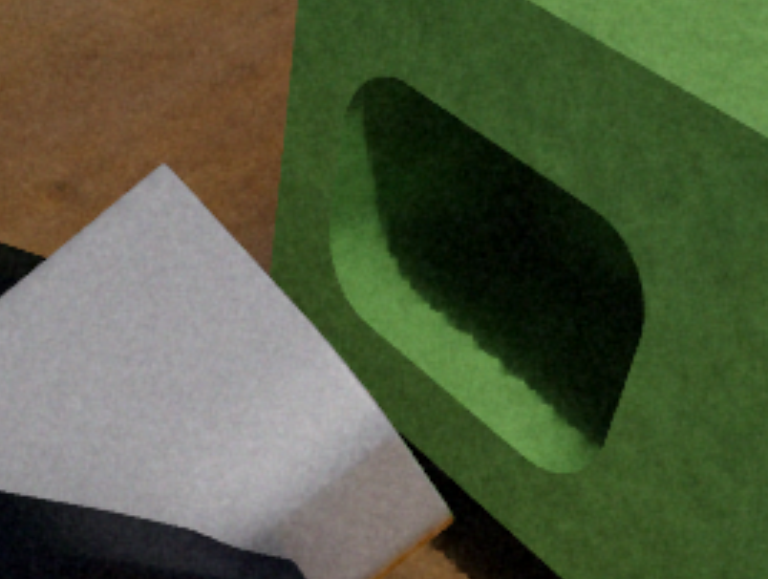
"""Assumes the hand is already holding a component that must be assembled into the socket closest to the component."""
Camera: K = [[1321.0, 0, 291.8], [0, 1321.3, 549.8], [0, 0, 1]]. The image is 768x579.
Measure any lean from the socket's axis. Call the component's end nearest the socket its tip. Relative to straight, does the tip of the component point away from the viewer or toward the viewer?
toward
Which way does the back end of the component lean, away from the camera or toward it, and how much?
Away from the camera, 28.5 degrees.
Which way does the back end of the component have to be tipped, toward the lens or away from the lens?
Toward the lens
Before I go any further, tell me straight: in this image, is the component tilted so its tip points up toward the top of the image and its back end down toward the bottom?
Yes
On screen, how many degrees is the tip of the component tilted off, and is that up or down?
19.6°, up
